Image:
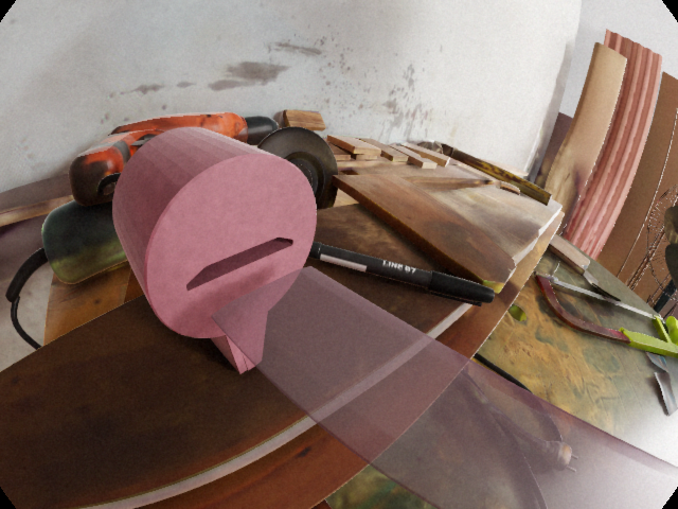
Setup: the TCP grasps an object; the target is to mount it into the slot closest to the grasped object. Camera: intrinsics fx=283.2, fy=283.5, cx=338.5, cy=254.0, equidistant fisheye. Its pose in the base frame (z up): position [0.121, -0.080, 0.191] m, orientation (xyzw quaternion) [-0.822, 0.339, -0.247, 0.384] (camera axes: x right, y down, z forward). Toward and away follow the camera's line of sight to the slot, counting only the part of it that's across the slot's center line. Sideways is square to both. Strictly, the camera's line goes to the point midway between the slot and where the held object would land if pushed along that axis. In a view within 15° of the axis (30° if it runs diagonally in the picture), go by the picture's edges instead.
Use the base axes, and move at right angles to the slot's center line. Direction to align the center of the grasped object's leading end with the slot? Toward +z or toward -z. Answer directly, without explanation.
+z
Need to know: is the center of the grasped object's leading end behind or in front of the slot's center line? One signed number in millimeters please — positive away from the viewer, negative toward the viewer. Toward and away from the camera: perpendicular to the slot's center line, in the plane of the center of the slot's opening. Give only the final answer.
2.6
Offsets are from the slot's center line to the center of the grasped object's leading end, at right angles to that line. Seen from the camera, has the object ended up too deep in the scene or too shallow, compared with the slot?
Too deep
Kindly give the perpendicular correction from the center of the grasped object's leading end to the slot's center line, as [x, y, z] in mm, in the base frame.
[0.5, 0.0, 3.4]
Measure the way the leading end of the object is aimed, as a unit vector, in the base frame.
[0.01, 1.00, -0.09]
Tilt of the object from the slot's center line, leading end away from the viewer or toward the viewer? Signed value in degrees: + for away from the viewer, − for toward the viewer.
5
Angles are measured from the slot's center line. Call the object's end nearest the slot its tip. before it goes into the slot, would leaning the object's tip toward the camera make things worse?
no
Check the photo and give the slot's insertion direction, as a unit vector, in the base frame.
[0.00, 1.00, 0.00]
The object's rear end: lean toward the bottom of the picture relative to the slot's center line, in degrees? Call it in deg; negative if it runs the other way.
-2
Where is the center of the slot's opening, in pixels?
(244, 258)
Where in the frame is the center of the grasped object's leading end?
(266, 287)
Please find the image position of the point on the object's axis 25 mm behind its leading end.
(333, 338)
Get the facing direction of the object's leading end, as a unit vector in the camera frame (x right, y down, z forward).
[-0.75, -0.40, 0.53]
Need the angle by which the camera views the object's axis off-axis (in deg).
50 degrees
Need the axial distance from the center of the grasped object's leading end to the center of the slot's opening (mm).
10.8 mm
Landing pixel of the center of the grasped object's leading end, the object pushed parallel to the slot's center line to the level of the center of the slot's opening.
(244, 267)
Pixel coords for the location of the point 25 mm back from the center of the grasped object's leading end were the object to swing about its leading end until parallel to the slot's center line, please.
(333, 344)
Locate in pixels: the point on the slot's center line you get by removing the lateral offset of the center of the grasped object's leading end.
(267, 277)
